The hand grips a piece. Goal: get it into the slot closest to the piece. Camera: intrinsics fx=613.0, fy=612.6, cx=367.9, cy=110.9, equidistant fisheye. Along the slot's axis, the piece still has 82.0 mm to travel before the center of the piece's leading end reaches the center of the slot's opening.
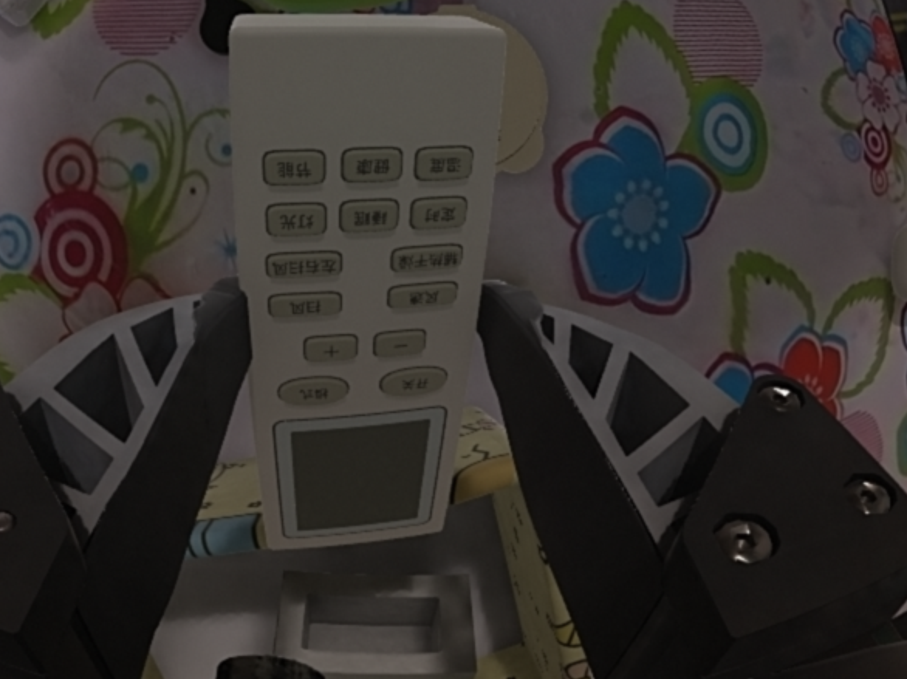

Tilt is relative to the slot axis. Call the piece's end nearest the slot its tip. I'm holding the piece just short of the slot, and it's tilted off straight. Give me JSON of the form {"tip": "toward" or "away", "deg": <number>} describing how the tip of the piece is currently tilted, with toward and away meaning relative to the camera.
{"tip": "toward", "deg": 6}

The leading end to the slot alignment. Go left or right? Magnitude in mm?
Right, 8 mm

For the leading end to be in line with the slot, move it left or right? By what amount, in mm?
Right, 8 mm

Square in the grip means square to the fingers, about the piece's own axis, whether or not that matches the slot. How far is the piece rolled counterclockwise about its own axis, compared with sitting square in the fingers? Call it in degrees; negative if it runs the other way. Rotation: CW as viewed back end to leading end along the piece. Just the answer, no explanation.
10

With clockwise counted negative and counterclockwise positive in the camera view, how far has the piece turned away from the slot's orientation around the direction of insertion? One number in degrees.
+11°

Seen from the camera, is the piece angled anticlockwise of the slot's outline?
Yes

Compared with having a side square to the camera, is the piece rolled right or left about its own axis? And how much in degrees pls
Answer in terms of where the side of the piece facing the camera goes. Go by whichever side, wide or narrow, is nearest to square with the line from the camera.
Right, 10 deg
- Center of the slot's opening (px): [372, 624]
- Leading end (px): [351, 516]
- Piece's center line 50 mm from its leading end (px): [354, 377]
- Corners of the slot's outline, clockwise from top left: [306, 593], [439, 597], [442, 653], [300, 649]
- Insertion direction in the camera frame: [-0.02, 0.93, 0.36]
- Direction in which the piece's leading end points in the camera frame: [-0.03, 0.96, 0.26]
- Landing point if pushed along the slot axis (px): [350, 624]
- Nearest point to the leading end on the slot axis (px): [380, 517]
